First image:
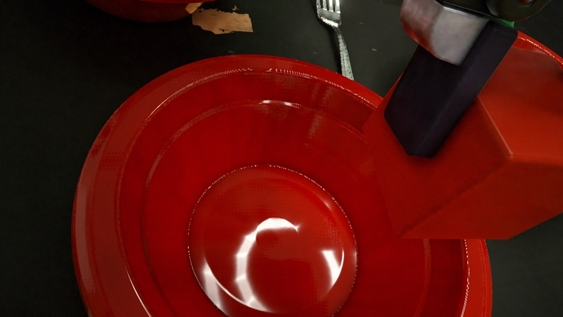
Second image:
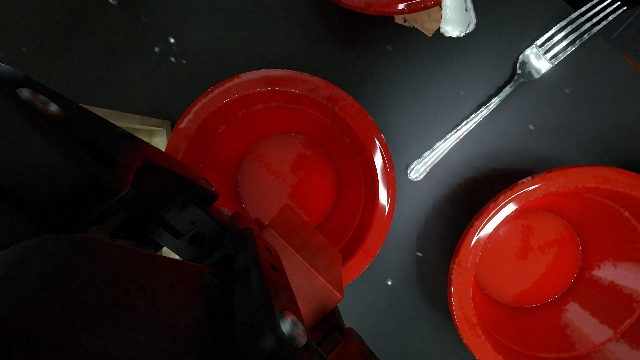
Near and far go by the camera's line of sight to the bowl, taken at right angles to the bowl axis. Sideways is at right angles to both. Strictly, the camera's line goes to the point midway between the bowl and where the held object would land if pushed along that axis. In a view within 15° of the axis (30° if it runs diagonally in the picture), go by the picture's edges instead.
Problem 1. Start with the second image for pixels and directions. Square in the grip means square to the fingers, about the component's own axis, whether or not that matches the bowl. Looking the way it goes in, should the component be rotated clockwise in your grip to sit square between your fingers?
Yes
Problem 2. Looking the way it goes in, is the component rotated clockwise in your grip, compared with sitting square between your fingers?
No
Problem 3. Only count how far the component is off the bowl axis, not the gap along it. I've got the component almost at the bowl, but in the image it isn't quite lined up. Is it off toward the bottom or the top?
bottom
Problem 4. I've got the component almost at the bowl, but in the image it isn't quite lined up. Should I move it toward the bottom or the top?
top
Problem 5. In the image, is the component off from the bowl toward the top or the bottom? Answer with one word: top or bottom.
bottom
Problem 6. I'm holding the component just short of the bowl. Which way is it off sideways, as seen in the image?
Right.
